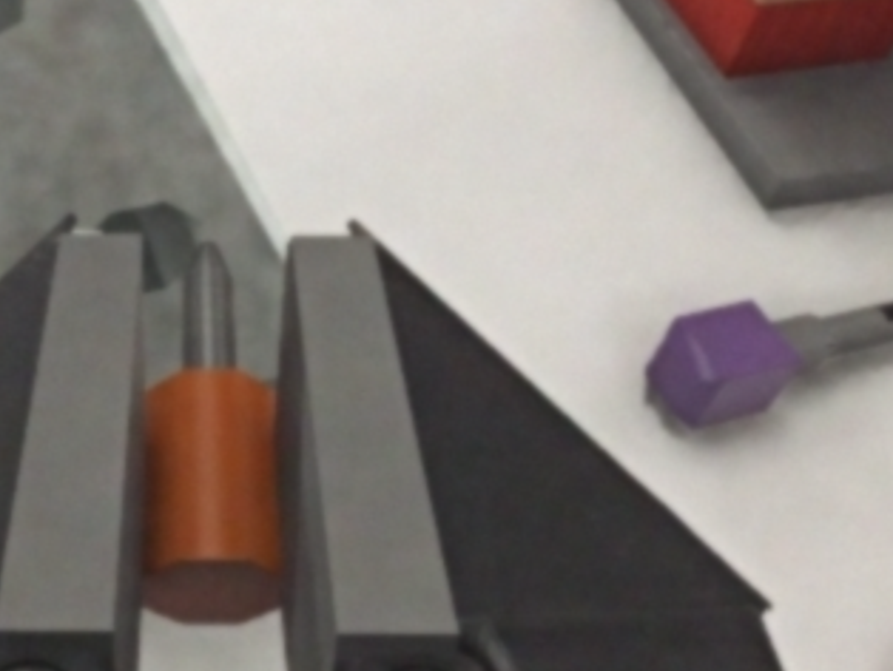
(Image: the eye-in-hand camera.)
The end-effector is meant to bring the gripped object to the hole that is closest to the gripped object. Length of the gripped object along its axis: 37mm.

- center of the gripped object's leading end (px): (207, 245)
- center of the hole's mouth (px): (139, 252)
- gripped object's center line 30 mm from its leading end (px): (211, 516)
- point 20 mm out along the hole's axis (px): (196, 406)
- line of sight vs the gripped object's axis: 49°
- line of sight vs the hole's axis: 49°
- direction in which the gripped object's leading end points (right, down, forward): [0.00, -0.77, 0.64]
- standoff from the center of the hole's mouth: 4 mm
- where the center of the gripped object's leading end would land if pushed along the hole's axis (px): (195, 216)

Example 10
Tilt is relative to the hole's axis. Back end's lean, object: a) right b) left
b

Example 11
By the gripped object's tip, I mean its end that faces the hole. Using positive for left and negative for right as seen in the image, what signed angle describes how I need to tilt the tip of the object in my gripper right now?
17°

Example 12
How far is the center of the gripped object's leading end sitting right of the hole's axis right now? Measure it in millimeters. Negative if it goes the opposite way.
7

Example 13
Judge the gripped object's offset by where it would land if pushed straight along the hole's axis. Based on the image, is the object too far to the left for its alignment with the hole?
No

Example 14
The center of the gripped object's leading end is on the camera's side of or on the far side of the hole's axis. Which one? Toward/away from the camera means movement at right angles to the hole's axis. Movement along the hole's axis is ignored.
camera's side

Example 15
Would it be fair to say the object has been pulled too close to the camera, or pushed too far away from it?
pulled
